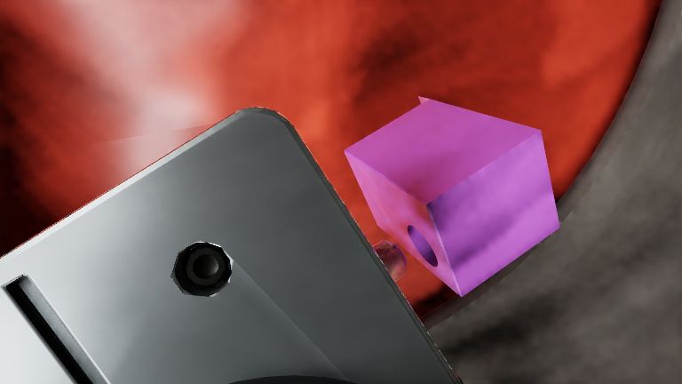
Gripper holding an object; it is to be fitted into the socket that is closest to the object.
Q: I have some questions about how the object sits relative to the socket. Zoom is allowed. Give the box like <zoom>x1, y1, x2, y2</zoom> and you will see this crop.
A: <zoom>380, 200, 480, 300</zoom>
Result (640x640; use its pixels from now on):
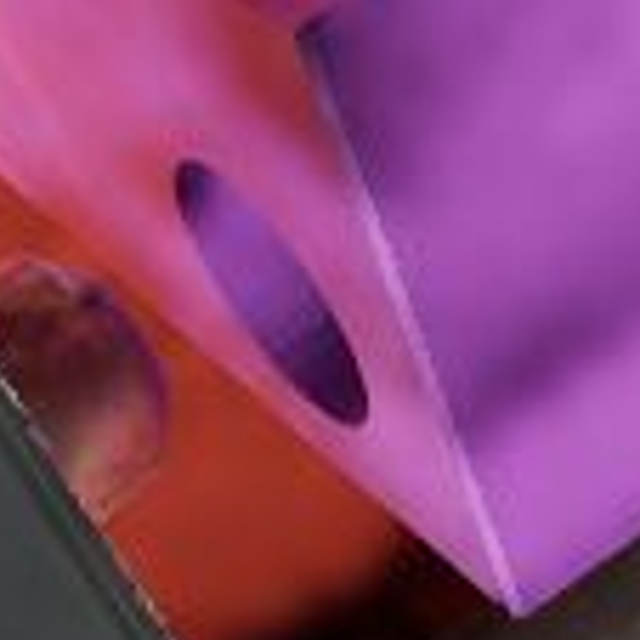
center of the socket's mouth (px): [268, 293]
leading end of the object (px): [136, 330]
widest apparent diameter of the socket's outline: 322 px
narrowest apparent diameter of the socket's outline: 83 px
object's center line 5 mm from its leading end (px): [58, 382]
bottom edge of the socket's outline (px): [361, 427]
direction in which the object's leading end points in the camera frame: [0.84, -0.52, 0.16]
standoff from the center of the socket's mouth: 7.7 mm
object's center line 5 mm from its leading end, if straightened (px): [59, 382]
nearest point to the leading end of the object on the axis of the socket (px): [152, 370]
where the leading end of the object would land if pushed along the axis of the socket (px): [253, 253]
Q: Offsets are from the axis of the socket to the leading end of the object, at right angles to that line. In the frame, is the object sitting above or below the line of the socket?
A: Above
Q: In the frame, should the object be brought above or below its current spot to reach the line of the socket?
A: Below
